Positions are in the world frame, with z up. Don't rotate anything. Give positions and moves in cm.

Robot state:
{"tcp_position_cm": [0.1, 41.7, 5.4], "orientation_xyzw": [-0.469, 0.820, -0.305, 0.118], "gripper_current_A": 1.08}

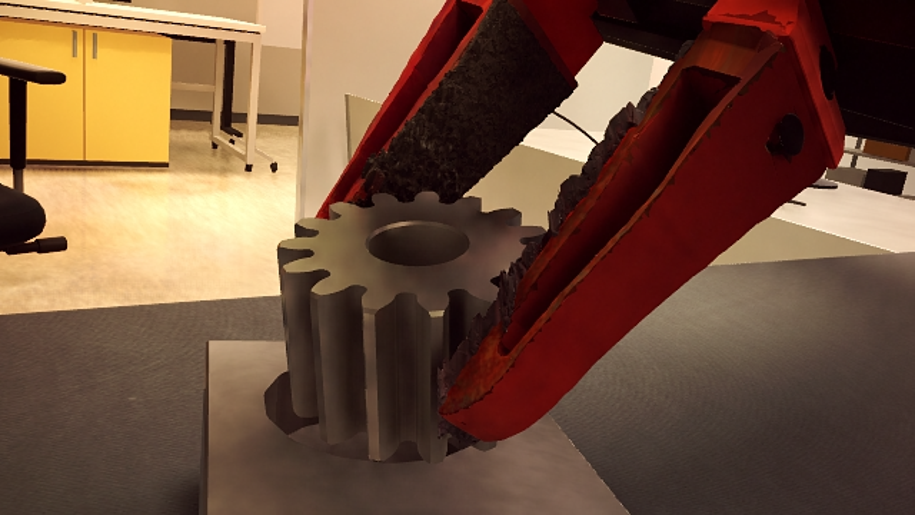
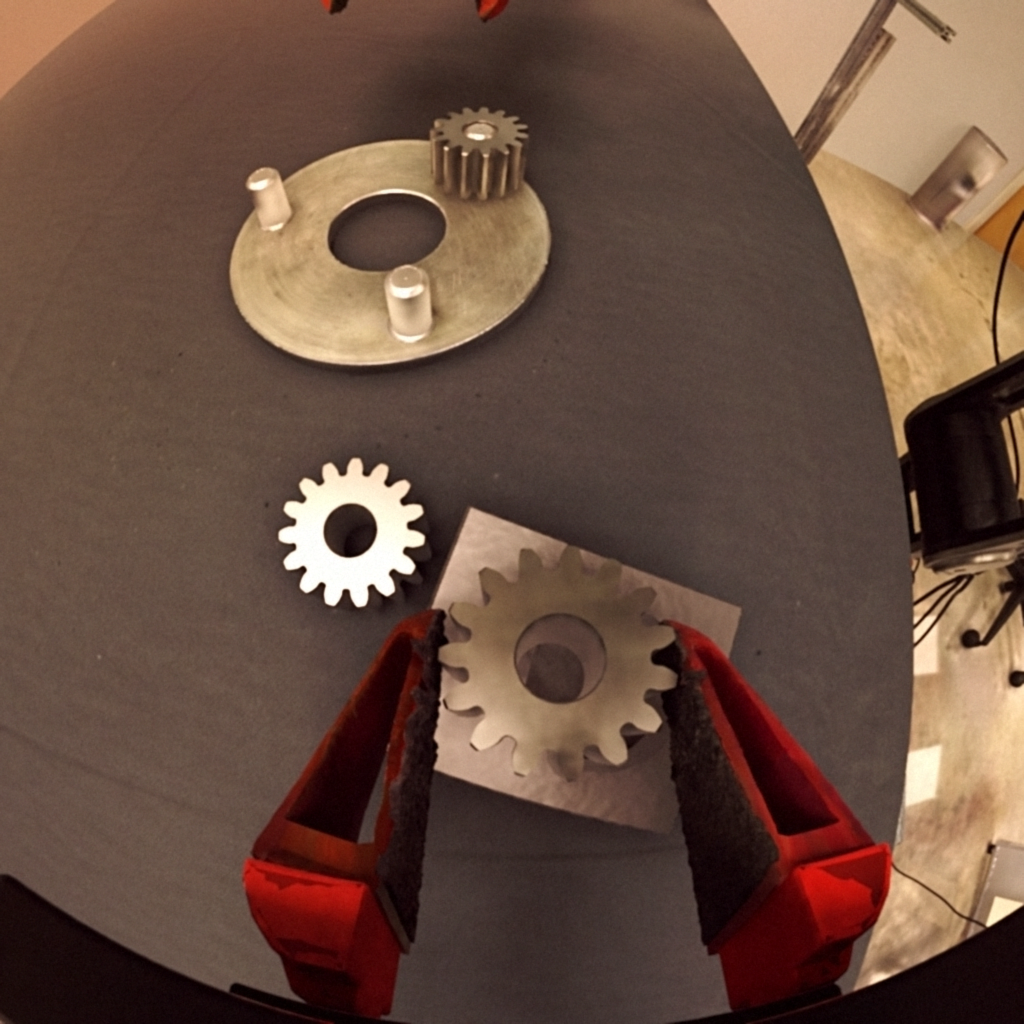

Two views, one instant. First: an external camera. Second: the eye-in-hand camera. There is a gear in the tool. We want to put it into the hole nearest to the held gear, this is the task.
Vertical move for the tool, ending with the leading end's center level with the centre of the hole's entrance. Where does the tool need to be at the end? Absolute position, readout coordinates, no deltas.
[0.1, 41.7, 4.0]
